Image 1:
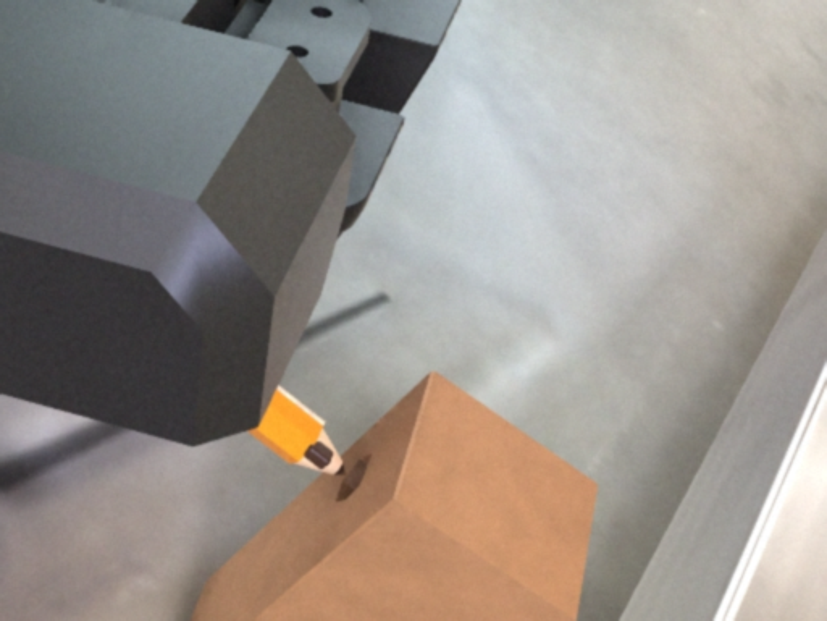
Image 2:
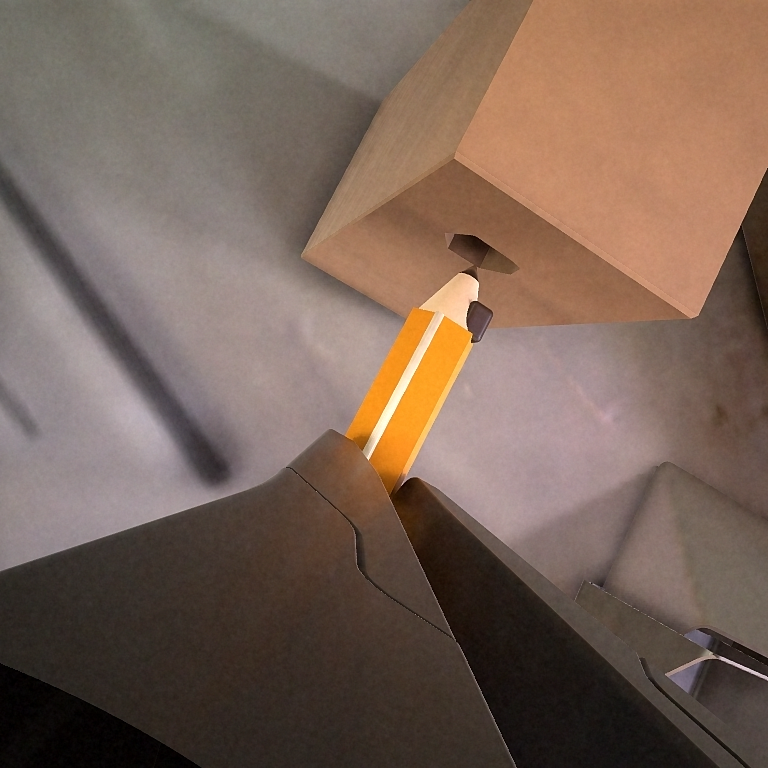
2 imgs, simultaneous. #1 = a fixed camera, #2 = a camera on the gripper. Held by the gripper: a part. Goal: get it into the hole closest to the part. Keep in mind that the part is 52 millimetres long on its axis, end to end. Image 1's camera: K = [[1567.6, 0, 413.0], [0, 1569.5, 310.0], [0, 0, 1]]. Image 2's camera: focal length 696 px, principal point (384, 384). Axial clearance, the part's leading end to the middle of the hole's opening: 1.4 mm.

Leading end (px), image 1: (347, 475)
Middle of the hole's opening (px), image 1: (353, 478)
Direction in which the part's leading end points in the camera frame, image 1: [0.75, 0.62, 0.25]
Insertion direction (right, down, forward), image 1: [0.80, 0.56, 0.24]
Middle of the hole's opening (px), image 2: (479, 254)
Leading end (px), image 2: (476, 263)
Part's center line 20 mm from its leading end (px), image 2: (409, 391)
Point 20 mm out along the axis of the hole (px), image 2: (414, 383)
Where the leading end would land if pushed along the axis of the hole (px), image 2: (480, 254)
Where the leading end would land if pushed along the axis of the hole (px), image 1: (353, 479)

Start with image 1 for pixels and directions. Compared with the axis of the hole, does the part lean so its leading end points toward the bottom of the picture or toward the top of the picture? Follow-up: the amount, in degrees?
Down, 4°

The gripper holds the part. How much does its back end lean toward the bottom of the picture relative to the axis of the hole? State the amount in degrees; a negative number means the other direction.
-4

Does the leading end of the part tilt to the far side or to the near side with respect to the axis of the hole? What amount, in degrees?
Far side, 1°

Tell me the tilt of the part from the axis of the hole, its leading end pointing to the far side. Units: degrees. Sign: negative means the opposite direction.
1
